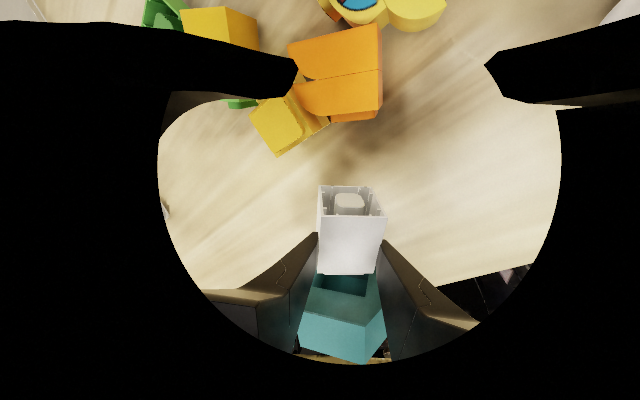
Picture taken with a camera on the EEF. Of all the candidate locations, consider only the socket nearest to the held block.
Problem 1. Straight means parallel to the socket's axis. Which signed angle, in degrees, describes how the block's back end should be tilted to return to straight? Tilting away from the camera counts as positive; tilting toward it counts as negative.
+3°
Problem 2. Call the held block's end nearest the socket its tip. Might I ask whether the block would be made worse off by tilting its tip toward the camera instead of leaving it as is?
No
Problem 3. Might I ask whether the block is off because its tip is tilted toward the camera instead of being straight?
No
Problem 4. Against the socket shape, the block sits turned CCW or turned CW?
CCW
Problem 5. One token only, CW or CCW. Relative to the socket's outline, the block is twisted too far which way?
CCW
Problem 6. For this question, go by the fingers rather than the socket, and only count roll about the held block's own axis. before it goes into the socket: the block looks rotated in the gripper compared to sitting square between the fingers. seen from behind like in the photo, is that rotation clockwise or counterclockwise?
counterclockwise
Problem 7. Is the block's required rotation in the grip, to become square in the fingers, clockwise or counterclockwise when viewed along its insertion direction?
Clockwise
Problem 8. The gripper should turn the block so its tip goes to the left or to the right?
So the tip goes to the right.
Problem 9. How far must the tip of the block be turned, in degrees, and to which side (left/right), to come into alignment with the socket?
8 degrees, right
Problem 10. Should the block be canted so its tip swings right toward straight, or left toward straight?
Right
